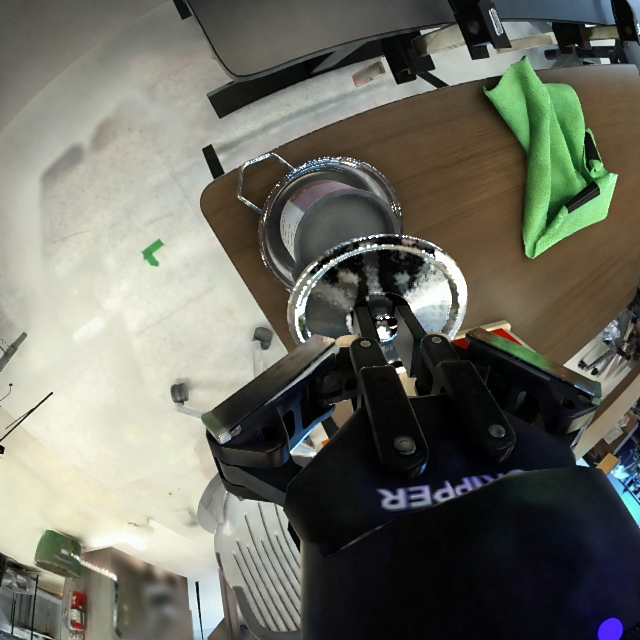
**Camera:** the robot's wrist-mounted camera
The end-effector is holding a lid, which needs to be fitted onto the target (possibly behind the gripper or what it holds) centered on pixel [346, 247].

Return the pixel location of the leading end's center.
[379, 314]
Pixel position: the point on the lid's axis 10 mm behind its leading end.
[382, 327]
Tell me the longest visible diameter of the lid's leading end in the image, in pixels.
156 px
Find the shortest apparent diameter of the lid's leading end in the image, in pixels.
119 px
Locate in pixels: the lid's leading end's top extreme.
[389, 244]
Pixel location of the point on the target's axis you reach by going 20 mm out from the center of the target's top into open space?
[358, 258]
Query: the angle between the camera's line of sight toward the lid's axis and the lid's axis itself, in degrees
42°
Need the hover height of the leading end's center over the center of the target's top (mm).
31.1 mm
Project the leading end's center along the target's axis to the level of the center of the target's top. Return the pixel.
[359, 291]
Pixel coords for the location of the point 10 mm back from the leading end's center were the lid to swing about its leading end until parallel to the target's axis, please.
[387, 323]
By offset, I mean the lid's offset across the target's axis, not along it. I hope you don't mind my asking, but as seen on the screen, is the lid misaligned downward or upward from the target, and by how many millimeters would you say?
Downward, 28.7 mm
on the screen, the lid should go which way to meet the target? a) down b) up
b
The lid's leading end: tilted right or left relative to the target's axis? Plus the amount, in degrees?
right, 14°
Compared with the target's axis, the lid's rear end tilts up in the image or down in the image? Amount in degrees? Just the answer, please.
down, 12°
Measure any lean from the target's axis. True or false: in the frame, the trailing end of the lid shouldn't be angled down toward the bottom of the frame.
True
